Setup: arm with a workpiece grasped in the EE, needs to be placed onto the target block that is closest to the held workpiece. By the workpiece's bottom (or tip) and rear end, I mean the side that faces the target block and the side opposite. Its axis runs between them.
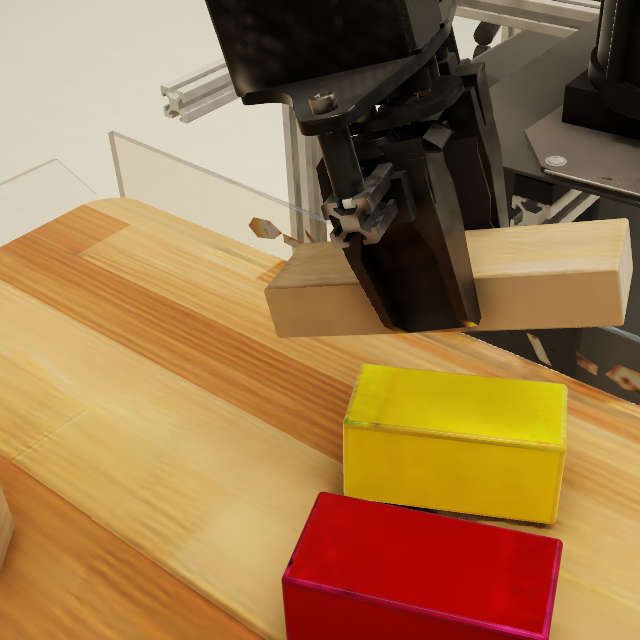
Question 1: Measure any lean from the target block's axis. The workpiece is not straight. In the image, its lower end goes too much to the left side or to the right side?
right

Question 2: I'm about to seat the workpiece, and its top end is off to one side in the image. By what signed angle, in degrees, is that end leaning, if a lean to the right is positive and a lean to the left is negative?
-12°

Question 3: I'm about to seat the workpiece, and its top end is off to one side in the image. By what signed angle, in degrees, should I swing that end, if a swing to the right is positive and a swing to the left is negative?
12°

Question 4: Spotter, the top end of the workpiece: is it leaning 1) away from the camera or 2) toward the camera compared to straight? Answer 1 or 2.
1

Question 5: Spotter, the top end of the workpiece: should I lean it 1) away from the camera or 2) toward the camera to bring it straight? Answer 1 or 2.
2

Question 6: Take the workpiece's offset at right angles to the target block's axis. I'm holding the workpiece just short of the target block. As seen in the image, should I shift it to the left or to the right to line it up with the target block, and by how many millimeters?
To the right, 3.0 mm

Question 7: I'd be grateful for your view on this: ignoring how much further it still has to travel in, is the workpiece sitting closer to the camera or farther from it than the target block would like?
farther

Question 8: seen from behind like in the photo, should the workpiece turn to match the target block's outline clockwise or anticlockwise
anticlockwise
